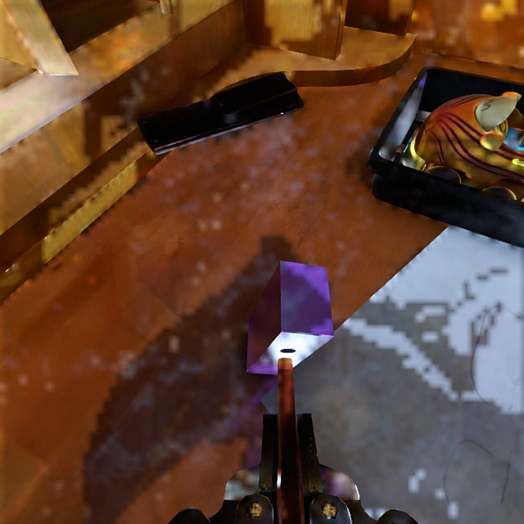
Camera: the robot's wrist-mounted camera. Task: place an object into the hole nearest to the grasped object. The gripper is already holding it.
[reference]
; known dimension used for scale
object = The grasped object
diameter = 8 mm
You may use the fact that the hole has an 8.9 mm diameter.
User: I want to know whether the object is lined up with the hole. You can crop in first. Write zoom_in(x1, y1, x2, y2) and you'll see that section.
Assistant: zoom_in(240, 330, 340, 430)
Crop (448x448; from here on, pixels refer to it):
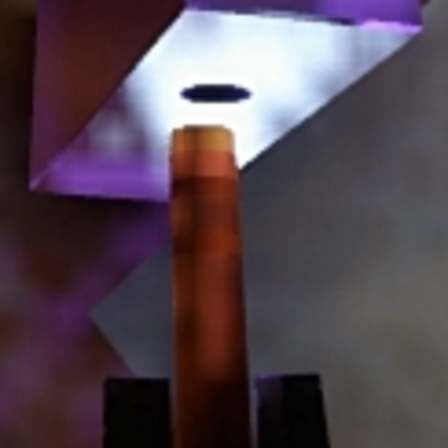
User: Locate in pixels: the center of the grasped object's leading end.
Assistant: (202, 131)
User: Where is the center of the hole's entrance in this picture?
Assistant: (215, 94)
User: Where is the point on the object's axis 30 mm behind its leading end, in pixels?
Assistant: (213, 418)
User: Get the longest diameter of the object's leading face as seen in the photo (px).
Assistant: 64 px
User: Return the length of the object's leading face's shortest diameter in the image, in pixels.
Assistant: 16 px
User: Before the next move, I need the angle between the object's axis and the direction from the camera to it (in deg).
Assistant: 76°
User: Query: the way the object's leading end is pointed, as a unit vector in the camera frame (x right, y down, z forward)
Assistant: [0.00, -0.85, 0.53]
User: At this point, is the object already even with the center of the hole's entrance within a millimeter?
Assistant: No
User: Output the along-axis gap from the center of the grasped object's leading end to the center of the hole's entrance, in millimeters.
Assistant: 5 mm
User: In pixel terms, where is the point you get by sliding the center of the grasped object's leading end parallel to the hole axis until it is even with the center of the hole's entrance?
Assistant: (201, 92)
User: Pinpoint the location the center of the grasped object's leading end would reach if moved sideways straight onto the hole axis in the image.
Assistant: (216, 132)
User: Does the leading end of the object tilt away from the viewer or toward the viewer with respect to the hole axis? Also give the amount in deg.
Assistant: Toward, 1°
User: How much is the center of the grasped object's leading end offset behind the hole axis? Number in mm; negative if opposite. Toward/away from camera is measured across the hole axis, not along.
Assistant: -1
